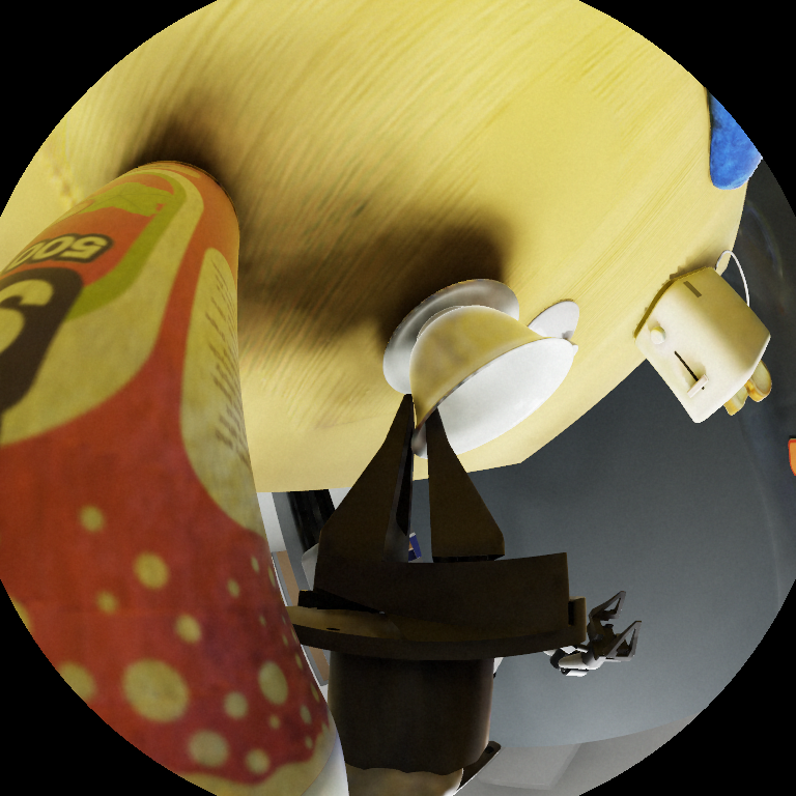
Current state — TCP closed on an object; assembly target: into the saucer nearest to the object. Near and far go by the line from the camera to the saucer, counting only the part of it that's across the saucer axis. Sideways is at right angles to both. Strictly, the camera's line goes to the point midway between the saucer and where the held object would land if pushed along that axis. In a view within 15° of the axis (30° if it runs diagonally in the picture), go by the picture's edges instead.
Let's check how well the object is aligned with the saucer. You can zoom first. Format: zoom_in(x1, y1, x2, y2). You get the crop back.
zoom_in(310, 160, 610, 460)
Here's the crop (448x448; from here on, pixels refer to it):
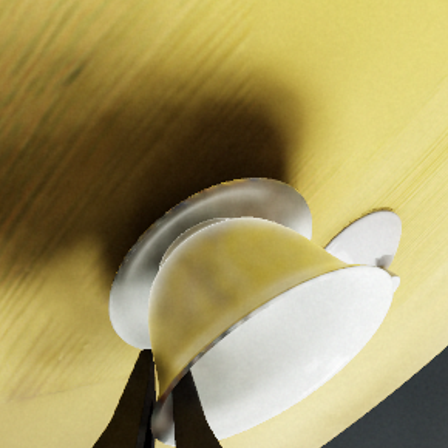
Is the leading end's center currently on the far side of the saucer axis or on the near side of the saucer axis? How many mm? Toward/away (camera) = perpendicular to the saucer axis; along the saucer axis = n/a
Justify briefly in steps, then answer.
Leading end at [203, 256], saucer at [219, 277]
Gap along the axis ≈ 0.5 mm
Pushed straight in, it lands at [203, 256]
Its miss has a component of 26.7 px to the near side
Scale that way ≈ 1.53 px/mm
Offset = 26.7 / 1.53 = 17.5 mm
Final answer: near side, 17.5 mm
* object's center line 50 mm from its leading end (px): [278, 365]
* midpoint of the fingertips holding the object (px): [163, 358]
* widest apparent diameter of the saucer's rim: 213 px
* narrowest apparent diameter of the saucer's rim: 123 px
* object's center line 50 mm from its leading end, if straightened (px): [278, 365]
